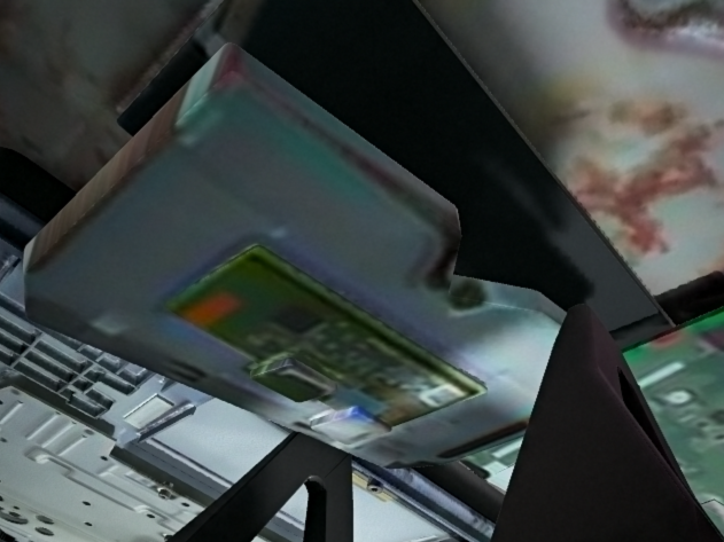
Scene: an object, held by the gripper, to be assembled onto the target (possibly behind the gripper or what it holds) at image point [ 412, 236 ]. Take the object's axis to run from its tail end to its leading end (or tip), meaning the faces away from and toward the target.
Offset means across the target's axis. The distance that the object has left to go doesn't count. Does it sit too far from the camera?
Yes.
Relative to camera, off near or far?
Far
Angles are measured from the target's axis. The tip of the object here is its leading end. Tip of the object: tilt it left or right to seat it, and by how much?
Right by 14.2°
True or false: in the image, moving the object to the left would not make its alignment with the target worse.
False
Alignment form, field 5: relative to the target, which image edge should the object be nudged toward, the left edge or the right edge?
Right edge
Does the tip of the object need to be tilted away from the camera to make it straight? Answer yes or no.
yes
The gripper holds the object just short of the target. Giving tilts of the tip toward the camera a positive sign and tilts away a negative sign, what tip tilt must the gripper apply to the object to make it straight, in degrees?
-5.0°
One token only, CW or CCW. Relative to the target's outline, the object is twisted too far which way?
CW
